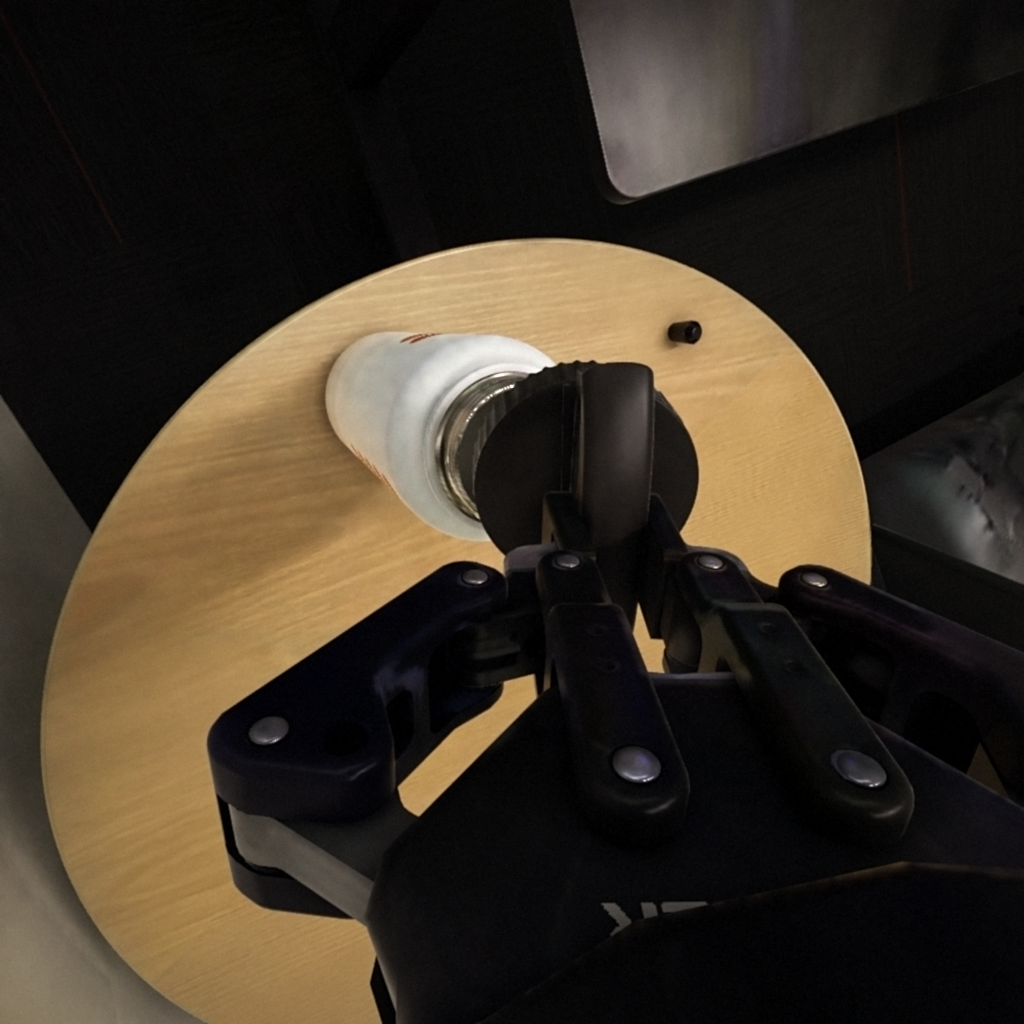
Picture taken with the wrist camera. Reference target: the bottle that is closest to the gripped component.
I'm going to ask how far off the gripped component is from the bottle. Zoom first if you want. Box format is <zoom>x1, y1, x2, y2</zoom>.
<zoom>280, 200, 830, 750</zoom>
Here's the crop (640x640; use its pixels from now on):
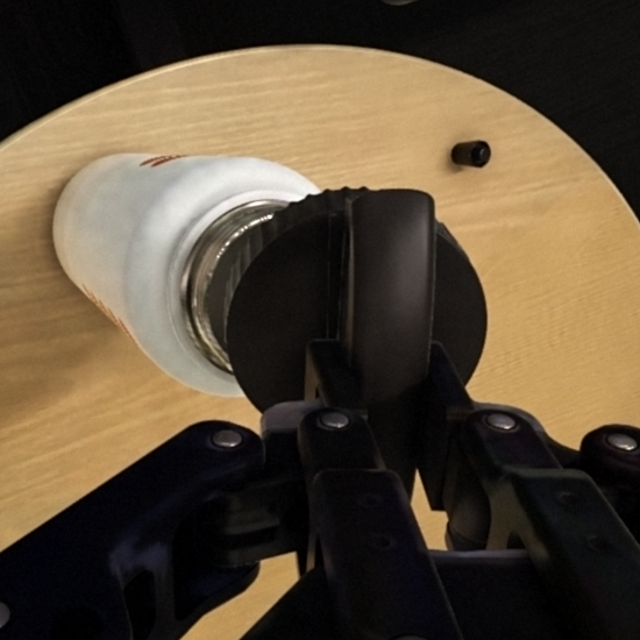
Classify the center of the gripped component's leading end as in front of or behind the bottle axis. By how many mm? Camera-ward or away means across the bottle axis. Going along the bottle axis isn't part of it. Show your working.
Leading end at (347, 306), bottle at (284, 299)
Gap along the axis ≈ 42.6 mm
Pushed straight on, it lands at (285, 283)
Its miss has a component of 5.5 px toward the viewer
Scale that way ≈ 2.7 px/mm
Offset = 5.5 / 2.7 = 2.0 mm
Answer: In front, 2.0 mm
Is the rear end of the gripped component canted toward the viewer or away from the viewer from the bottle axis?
Toward
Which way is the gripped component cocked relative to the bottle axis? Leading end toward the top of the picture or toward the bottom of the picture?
Up
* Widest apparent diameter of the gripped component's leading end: 247 px
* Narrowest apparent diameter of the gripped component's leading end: 223 px
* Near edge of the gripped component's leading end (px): (238, 250)
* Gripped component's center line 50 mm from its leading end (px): (374, 392)
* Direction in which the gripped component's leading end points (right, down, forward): [-0.03, -0.45, 0.89]
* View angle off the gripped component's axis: 24°
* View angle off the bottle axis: 26°
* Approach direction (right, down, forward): [-0.39, -0.25, 0.89]
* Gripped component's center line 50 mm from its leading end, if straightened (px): (454, 347)
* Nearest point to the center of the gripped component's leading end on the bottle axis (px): (346, 326)
